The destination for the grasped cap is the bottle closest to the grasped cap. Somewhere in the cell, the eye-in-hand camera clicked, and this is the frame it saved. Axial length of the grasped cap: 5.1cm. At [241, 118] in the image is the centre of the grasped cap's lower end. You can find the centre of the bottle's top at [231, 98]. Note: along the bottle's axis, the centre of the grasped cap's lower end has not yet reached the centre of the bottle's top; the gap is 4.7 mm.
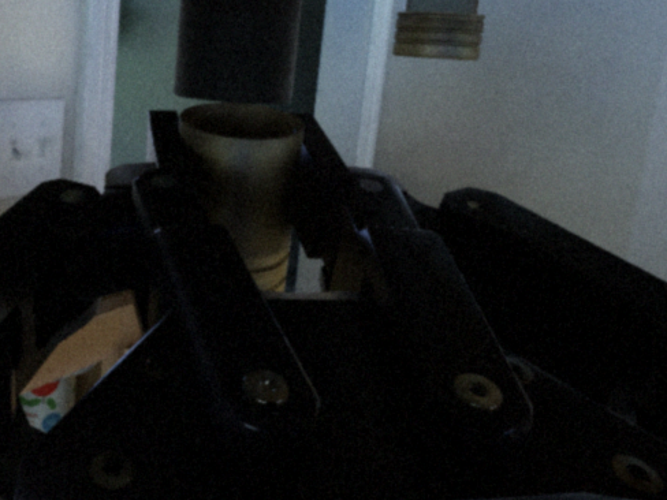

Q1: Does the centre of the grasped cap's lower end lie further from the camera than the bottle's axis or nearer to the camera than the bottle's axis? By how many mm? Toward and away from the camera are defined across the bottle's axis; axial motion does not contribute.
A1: Hard to tell from this view: somewhere between 16.0 mm nearer and 3.0 mm further. I'd look again from closer, or from another side.
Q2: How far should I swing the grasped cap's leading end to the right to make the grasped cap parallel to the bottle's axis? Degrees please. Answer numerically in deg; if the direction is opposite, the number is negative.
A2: -0.4
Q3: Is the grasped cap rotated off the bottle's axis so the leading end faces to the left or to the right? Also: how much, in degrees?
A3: right, 0.4°
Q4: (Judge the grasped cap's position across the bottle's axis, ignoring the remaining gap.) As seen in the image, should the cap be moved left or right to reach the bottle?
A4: Left
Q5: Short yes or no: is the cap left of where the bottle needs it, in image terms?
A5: No
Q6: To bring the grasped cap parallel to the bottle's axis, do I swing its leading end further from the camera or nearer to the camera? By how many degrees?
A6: further, 10.7°
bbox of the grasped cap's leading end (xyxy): [179, 102, 304, 139]
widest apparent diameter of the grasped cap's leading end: 125 px
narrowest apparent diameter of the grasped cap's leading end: 36 px
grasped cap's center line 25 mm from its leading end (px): [231, 212]
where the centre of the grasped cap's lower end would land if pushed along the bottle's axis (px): [242, 99]
